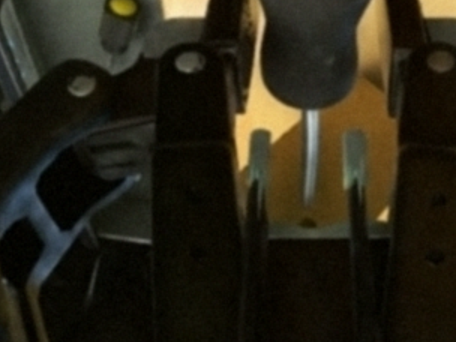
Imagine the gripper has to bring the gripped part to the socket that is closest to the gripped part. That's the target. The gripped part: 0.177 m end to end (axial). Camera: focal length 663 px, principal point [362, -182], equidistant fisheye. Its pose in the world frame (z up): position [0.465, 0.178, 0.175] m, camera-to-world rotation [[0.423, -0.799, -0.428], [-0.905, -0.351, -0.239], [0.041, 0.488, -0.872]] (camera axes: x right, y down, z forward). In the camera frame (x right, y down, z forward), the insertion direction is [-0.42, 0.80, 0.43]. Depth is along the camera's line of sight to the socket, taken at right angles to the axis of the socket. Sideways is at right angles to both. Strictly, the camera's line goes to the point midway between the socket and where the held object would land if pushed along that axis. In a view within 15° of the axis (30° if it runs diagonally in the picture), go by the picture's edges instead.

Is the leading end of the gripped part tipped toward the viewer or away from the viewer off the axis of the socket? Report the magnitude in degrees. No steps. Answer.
Away, 12.4°

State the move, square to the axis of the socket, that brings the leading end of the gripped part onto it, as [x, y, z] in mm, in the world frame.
[0.0, -1.6, 5.7]

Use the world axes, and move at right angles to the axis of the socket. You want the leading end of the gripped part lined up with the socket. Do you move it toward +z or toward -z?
+z

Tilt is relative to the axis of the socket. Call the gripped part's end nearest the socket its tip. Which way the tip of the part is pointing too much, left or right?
It points too much to the right.

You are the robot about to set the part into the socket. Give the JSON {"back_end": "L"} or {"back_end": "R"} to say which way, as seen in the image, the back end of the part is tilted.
{"back_end": "L"}

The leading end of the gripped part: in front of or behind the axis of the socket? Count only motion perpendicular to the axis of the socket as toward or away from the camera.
Behind

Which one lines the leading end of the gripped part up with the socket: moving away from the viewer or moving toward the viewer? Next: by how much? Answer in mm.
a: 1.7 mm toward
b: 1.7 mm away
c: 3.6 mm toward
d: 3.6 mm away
c

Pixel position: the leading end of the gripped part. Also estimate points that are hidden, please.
[305, 207]

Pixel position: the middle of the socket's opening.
[308, 225]

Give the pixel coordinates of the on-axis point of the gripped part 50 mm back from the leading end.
[308, 127]

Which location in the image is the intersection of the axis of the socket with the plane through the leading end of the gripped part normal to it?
[310, 223]

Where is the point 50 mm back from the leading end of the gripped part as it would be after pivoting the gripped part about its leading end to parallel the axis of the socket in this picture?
[371, 134]

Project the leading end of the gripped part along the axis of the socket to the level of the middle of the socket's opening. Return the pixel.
[303, 210]
